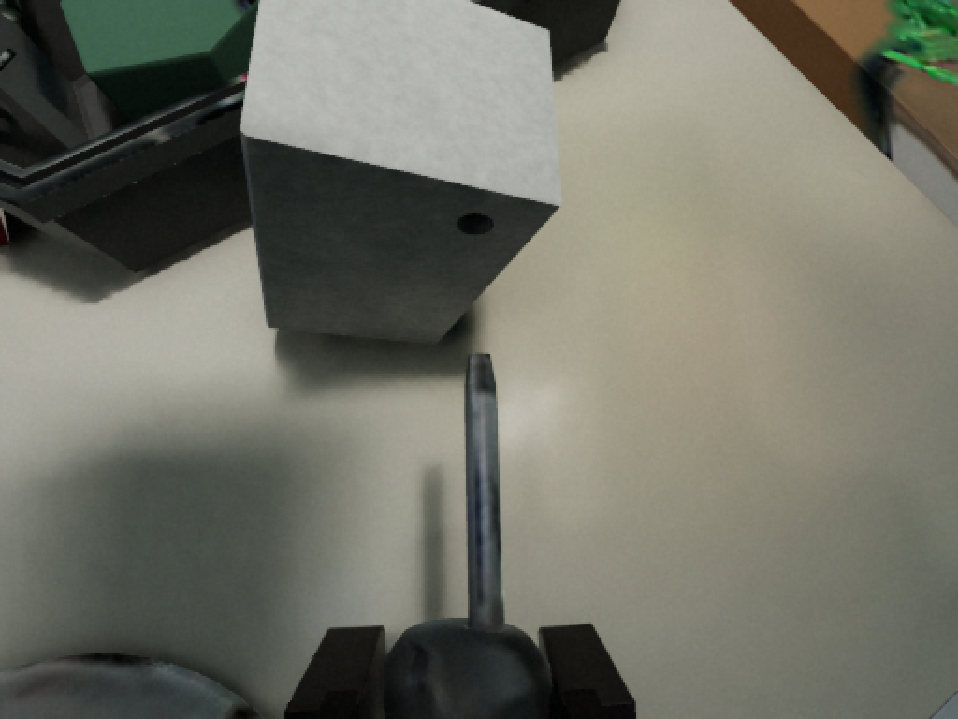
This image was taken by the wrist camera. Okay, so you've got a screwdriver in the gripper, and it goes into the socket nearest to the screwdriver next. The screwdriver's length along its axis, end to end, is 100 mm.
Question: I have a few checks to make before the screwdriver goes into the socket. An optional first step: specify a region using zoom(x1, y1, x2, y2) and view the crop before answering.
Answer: zoom(260, 100, 780, 620)
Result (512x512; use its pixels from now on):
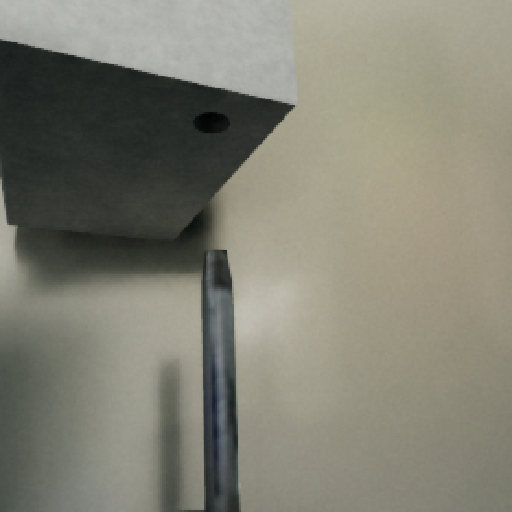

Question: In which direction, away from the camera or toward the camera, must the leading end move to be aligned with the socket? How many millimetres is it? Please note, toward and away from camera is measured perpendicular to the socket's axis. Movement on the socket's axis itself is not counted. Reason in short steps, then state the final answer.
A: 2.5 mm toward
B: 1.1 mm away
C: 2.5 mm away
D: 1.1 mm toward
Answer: Leading end at (216, 250), socket at (211, 123)
Gap along the axis ≈ 22.0 mm
Pushed straight in, it lands at (214, 131)
Its miss has a component of 7.9 px away from the camera
Scale that way ≈ 3.16 px/mm
Offset = 7.9 / 3.16 = 2.5 mm
Answer: A

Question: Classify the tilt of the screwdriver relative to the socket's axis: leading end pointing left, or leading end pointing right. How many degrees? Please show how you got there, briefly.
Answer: Leading end at (216, 250)
30 mm back along its center line: (218, 447)
If it were straight, that would be at (219, 449)
The difference has a component of 1.1 px left
At about 6.85 px/mm, that's 1.1 / 6.85 = 0.2 mm
Its tail end leans asin(0.2 / 30) = 0° that way
Answer: 0°

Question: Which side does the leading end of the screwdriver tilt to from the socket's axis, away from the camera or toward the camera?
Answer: toward
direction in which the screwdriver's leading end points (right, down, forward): [-0.01, -0.97, 0.23]
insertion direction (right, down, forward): [-0.02, -0.96, 0.28]
